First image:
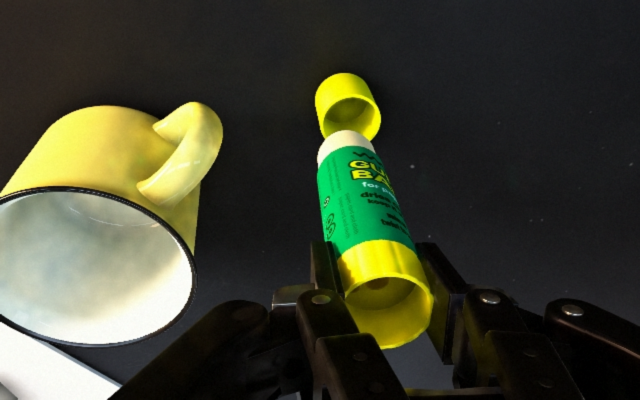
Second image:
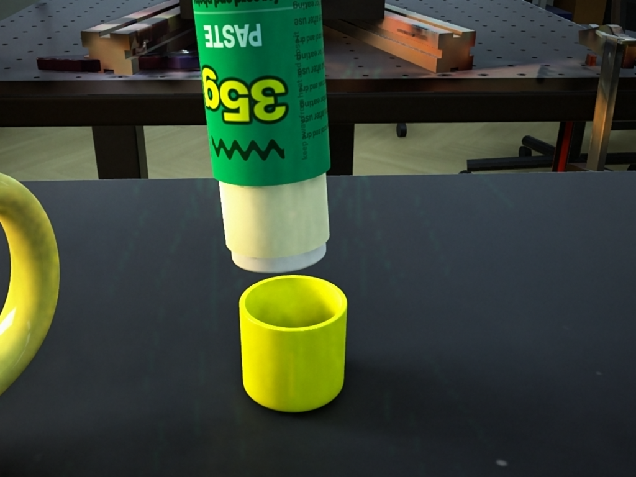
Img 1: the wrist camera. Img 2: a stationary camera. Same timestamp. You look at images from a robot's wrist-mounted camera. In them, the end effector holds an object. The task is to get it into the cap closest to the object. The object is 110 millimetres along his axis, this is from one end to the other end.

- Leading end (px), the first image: x=345, y=153
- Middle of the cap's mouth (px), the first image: x=350, y=122
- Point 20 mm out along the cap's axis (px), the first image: x=357, y=142
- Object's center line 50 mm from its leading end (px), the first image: x=358, y=207
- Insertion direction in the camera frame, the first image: [-0.11, -0.59, 0.80]
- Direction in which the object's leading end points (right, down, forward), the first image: [-0.06, -0.50, 0.86]
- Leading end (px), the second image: x=279, y=255
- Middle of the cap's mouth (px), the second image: x=293, y=301
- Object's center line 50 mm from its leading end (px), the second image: x=262, y=62
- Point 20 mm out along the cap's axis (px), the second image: x=292, y=238
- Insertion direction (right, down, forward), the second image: [-0.01, 0.90, 0.44]
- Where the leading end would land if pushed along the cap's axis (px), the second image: x=280, y=315
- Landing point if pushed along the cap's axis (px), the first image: x=339, y=134
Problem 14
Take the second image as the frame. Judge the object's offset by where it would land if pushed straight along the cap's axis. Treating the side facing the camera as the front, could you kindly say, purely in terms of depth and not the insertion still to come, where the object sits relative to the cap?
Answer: In front of it
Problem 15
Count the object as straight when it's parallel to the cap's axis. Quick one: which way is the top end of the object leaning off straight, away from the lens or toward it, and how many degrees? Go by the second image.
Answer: Away from the lens, 5°
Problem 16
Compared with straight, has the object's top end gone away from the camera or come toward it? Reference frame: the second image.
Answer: Away
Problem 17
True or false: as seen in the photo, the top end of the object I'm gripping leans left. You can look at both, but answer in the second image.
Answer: True
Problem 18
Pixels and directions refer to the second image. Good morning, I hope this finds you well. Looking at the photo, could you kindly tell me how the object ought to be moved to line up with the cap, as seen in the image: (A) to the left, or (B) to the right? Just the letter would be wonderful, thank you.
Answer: B
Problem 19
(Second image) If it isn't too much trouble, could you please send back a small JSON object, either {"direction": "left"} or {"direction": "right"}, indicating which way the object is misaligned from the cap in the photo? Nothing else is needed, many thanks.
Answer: {"direction": "left"}
